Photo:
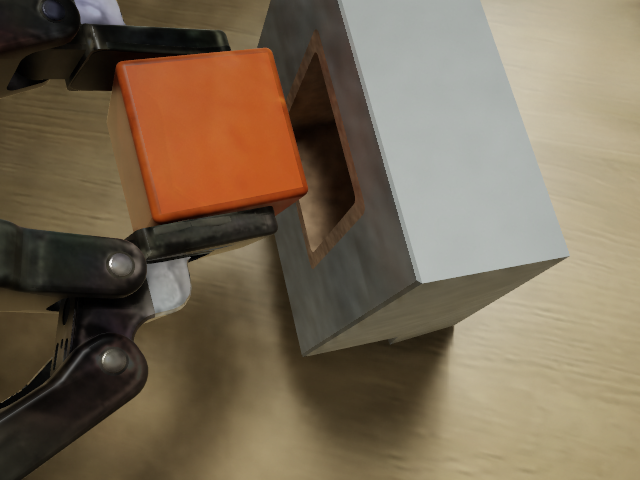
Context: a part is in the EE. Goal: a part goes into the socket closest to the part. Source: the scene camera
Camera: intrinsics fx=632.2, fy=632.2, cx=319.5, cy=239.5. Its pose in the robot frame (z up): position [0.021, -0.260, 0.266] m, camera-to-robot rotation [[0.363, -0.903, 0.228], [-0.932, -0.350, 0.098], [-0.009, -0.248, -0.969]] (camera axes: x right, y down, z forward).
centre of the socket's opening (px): (313, 159)
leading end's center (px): (270, 142)
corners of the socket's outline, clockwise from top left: (316, 48), (356, 200), (311, 253), (281, 128)
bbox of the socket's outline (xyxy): [281, 48, 356, 253]
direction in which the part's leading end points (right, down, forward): [0.90, -0.20, 0.39]
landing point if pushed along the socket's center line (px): (308, 139)
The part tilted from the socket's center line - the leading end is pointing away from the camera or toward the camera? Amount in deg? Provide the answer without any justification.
away, 5 degrees
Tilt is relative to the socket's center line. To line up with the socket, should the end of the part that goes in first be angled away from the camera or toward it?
toward
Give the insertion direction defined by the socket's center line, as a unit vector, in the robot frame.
[0.54, -0.79, -0.28]
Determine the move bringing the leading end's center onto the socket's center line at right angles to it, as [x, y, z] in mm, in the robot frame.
[-5.3, -3.7, 0.3]
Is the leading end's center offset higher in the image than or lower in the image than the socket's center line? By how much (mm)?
higher, 5.8 mm
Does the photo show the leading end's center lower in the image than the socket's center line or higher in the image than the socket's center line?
higher
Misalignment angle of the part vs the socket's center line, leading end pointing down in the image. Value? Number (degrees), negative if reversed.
-3
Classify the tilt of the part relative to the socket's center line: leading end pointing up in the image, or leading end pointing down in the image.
up
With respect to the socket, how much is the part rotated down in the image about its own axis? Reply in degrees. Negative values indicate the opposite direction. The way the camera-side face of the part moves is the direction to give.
+10
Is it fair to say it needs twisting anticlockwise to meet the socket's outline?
Yes
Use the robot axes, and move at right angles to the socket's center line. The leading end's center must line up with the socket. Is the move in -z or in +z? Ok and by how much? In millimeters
+z, 0.3 mm
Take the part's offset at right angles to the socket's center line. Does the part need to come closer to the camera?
Yes.
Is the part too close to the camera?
No.
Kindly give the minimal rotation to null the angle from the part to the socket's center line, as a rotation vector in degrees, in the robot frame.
[-3, -1, -5]
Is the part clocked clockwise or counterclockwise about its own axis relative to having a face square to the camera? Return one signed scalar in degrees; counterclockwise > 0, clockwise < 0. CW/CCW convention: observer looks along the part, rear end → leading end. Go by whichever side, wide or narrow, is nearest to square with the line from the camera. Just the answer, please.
+15
